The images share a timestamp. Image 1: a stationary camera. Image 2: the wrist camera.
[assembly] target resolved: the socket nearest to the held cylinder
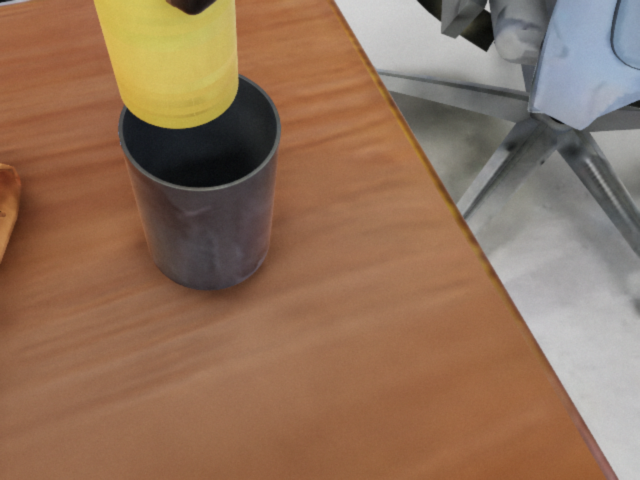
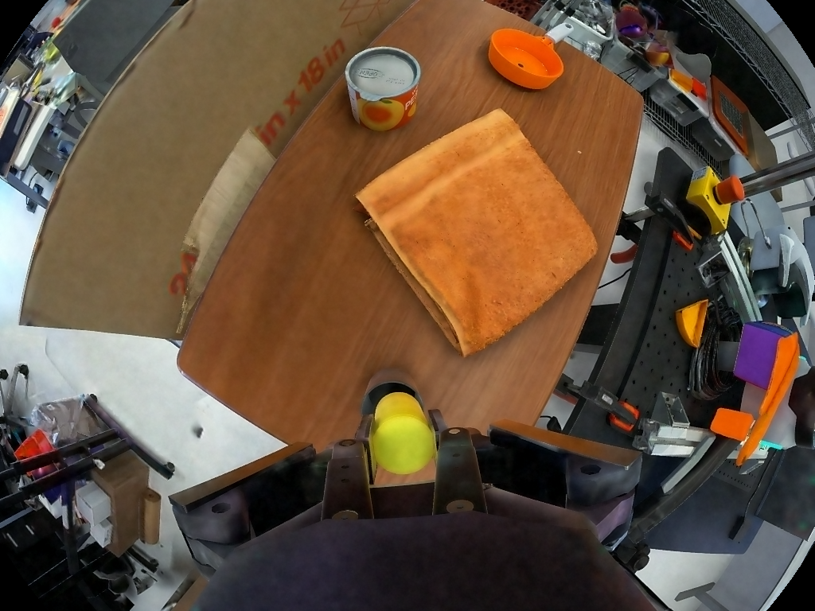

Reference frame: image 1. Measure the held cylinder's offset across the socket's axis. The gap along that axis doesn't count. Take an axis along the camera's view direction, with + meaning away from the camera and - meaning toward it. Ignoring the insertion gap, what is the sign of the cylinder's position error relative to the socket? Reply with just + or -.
+

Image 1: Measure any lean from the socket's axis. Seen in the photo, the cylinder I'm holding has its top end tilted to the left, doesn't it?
Yes

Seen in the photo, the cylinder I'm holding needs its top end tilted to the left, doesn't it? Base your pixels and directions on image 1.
No

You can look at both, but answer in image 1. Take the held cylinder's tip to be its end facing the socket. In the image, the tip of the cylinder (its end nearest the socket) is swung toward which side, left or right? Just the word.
right

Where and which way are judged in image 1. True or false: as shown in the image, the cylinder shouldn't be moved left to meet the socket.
True

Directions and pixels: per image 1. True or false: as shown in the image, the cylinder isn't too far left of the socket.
False

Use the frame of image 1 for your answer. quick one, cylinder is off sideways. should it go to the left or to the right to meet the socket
to the right
